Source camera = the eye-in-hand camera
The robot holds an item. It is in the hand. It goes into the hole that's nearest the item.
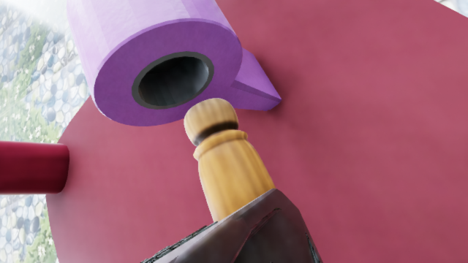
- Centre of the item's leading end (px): (206, 110)
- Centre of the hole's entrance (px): (175, 83)
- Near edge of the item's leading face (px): (201, 99)
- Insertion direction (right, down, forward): [-0.43, -0.82, 0.37]
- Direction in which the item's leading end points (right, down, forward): [-0.38, -0.85, 0.36]
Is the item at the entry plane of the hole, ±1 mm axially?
No
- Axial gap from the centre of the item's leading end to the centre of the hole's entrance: 8.2 mm
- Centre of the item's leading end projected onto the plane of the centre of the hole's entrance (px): (197, 92)
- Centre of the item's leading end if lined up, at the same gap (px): (184, 103)
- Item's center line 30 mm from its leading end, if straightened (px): (244, 186)
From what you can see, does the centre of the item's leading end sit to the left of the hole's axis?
No
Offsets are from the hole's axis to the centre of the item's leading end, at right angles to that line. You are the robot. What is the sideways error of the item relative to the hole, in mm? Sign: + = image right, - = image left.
+5.4 mm
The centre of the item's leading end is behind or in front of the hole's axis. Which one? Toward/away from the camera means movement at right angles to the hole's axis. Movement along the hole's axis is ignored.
Behind
